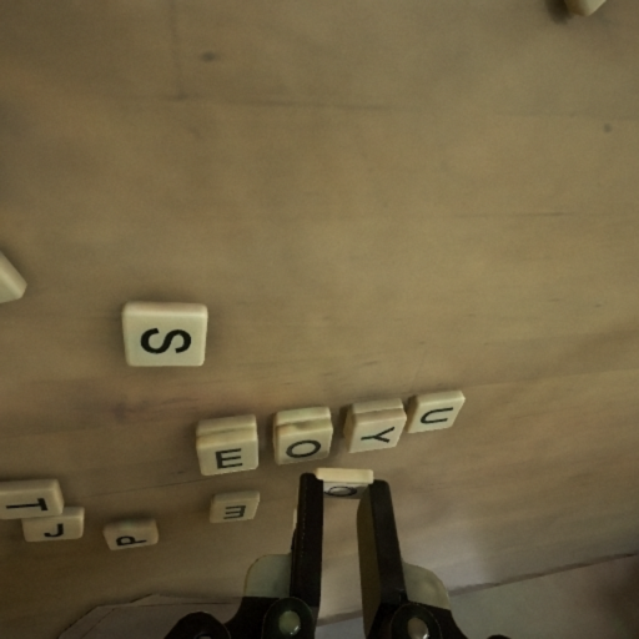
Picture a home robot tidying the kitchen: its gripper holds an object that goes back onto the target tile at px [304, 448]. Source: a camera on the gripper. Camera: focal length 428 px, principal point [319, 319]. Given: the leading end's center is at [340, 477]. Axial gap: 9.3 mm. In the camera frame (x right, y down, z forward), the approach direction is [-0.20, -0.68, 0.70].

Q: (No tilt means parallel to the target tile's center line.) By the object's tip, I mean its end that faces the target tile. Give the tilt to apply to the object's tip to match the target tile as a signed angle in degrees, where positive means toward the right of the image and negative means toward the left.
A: -13°
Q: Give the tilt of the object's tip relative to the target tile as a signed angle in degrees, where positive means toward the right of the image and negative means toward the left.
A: +13°
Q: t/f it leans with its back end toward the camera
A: false
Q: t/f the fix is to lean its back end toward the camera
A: true
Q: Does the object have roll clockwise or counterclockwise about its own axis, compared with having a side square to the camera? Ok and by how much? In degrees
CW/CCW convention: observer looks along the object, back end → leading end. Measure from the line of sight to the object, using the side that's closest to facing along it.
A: Clockwise, 6 degrees
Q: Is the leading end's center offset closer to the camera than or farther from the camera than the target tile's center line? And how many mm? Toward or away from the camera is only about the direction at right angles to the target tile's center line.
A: Farther, 8 mm
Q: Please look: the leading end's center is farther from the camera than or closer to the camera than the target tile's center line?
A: Farther
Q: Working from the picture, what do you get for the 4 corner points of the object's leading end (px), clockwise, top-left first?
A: [314, 466], [373, 469], [364, 487], [311, 485]
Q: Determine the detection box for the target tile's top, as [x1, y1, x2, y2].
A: [275, 429, 334, 466]
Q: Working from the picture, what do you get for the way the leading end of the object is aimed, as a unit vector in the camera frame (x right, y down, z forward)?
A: [0.02, -0.79, 0.61]
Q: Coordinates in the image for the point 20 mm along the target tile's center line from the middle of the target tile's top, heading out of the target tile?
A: [315, 507]
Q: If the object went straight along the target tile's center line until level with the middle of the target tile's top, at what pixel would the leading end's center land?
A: [334, 452]
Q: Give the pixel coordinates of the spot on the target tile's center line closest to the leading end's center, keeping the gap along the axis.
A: [309, 474]
